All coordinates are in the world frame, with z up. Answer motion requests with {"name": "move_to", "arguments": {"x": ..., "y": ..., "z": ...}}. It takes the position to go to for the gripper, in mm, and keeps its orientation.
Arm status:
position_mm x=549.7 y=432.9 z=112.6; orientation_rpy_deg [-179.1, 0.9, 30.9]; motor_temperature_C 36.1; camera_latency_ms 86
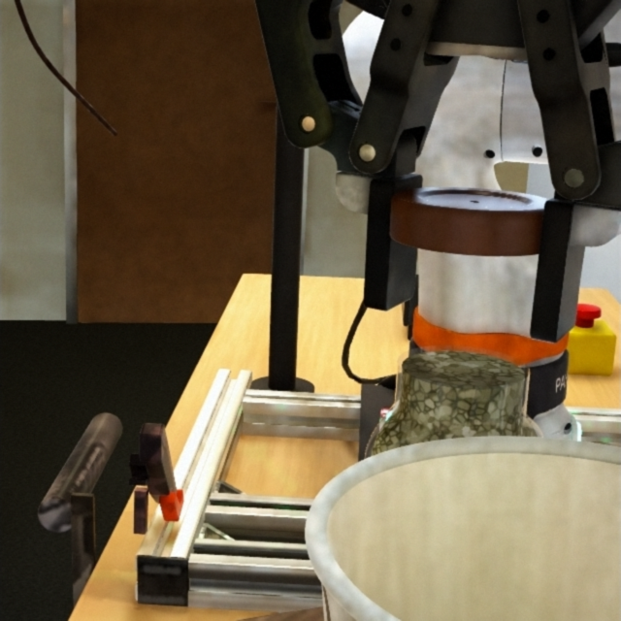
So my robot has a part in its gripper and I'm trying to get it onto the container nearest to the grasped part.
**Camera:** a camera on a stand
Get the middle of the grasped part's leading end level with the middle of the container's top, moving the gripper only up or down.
{"name": "move_to", "arguments": {"x": 549.7, "y": 432.9, "z": 77.9}}
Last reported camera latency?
86 ms
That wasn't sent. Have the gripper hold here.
{"name": "move_to", "arguments": {"x": 549.7, "y": 432.9, "z": 112.6}}
